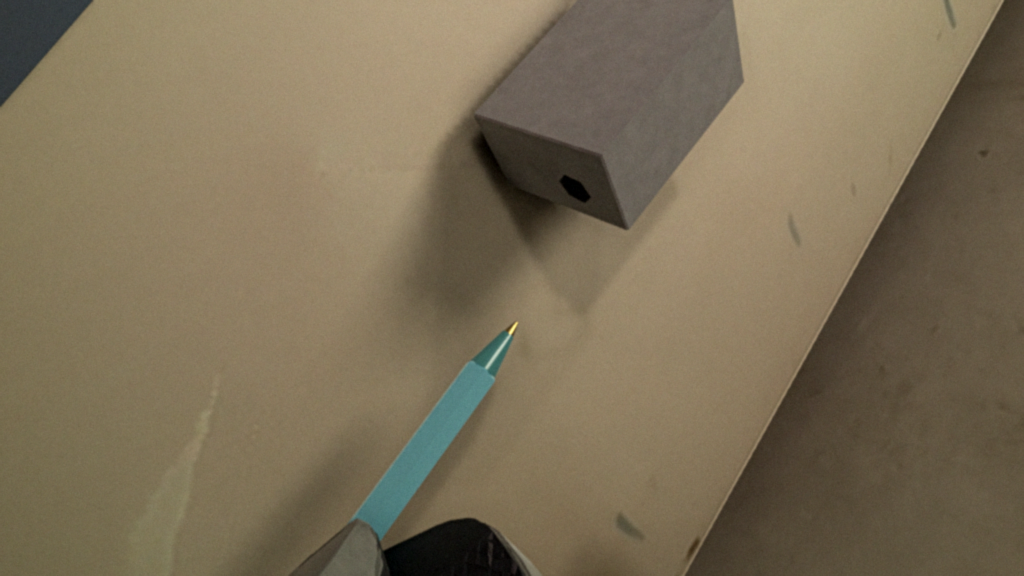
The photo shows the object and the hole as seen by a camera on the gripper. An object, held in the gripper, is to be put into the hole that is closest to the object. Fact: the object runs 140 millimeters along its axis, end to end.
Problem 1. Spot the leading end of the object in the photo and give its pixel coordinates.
(516, 322)

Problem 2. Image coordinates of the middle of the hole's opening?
(574, 189)

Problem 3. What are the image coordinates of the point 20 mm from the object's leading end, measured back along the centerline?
(464, 394)

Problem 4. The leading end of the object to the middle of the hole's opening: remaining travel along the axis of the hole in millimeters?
32.4 mm

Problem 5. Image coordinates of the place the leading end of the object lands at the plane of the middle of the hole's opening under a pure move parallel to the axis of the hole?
(599, 218)

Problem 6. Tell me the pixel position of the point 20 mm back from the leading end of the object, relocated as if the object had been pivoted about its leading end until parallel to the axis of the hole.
(460, 392)

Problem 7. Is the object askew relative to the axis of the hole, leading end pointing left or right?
Left

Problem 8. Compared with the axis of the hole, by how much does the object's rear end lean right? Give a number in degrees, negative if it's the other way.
+2.2

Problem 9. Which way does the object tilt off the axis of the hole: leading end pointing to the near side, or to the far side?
Far side

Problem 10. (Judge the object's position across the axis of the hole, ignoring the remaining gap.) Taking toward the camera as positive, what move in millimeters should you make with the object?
4.0 mm

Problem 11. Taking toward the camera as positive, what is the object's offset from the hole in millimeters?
-4.0 mm

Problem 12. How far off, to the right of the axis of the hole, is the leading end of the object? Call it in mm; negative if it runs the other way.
+8.8

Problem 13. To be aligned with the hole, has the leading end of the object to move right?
No

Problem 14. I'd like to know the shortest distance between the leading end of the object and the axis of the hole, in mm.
9.7
